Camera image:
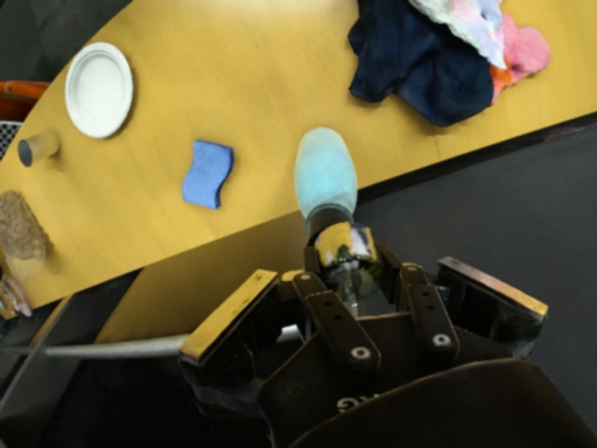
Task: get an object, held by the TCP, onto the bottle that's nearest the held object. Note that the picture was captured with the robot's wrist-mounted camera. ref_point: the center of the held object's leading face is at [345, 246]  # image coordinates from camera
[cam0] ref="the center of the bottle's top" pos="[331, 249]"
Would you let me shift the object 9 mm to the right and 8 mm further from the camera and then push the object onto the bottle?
Not yet. That move goes the wrong way. Swing the object's tail end 7° nearer to the camera, pivoting on its leading end. Shift the object 9 mm to the left and 8 mm further from the camera. Then push it straight on.
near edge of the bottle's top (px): [328, 227]
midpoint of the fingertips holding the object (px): [344, 258]
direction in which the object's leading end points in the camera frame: [0.00, -0.60, 0.80]
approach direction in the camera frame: [0.05, -0.50, 0.86]
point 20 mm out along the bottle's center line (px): [333, 268]
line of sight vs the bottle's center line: 36°
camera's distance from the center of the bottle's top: 18.7 cm
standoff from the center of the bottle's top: 10 mm
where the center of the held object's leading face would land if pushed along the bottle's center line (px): [343, 237]
